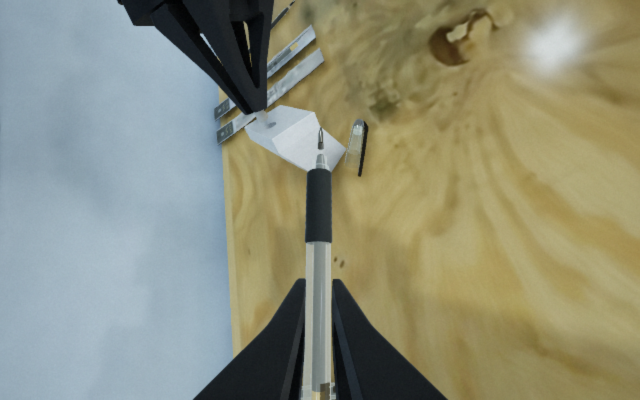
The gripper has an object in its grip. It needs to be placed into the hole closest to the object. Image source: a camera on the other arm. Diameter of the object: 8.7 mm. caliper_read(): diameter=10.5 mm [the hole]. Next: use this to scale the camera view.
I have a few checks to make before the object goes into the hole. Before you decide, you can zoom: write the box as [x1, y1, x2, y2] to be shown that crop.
[220, 60, 320, 160]
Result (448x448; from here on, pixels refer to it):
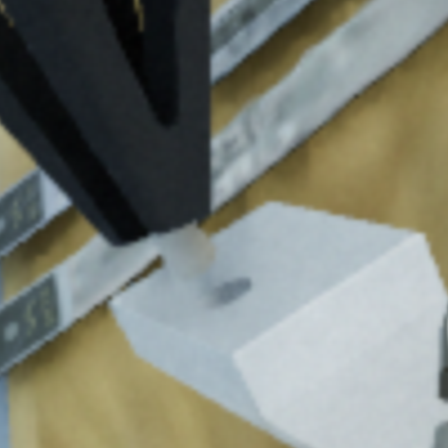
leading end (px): (195, 261)
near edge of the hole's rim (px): (230, 303)
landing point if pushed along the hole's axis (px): (214, 298)
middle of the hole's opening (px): (225, 294)
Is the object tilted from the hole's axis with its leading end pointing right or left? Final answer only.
right
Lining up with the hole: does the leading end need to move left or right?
right
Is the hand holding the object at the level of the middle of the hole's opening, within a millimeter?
no
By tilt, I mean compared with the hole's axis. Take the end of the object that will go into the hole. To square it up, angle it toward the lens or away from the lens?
Toward the lens
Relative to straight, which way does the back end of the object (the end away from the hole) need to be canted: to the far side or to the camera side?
Far side
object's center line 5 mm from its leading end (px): (178, 240)
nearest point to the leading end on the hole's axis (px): (206, 257)
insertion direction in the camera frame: [0.34, 0.73, 0.59]
